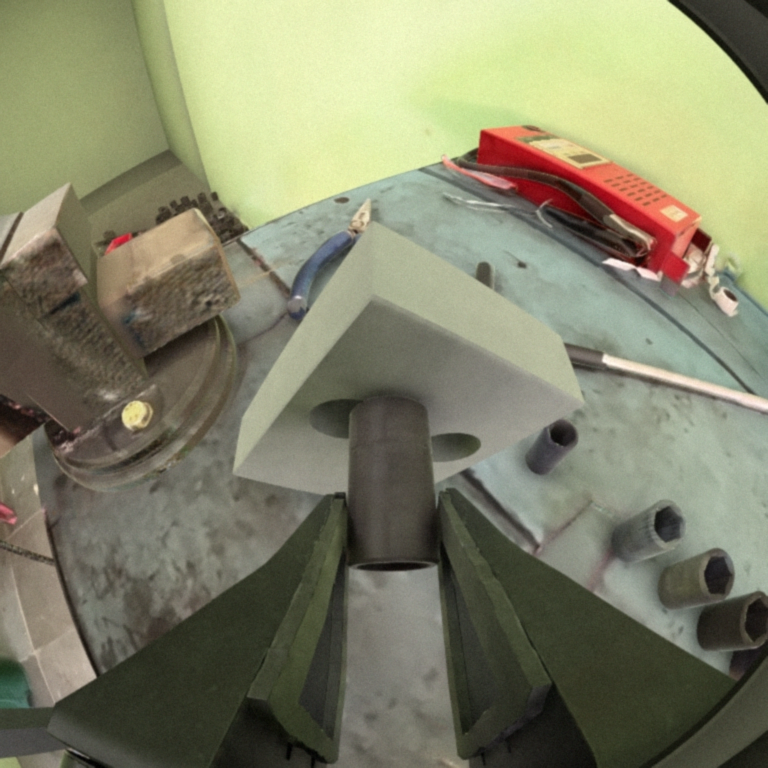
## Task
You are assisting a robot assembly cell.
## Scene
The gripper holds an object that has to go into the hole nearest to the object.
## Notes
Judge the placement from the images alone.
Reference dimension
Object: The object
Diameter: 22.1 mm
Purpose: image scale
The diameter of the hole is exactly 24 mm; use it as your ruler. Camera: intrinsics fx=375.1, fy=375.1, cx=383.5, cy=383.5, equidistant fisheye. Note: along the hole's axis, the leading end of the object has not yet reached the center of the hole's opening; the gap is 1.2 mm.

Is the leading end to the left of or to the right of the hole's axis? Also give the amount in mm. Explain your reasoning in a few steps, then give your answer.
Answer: Leading end at [389, 414], hole at [348, 420]
Gap along the axis ≈ 1.2 mm
Pushed straight in, it lands at [388, 410]
Its miss has a component of 40.6 px right
Scale that way ≈ 3.44 px/mm
Offset = 40.6 / 3.44 = 11.8 mm
Final answer: 11.8 mm right

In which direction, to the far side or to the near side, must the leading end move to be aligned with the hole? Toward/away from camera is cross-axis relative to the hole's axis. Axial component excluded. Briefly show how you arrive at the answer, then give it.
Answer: Leading end at [389, 414], hole at [348, 420]
Gap along the axis ≈ 1.2 mm
Pushed straight in, it lands at [388, 410]
Its miss has a component of 10.1 px to the near side
Scale that way ≈ 1.72 px/mm
Offset = 10.1 / 1.72 = 5.9 mm
Final answer: far side

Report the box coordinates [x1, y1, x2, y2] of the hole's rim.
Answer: [307, 399, 388, 438]

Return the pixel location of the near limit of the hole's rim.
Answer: [346, 398]

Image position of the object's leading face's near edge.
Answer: [391, 392]

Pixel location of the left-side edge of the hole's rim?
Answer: [308, 420]
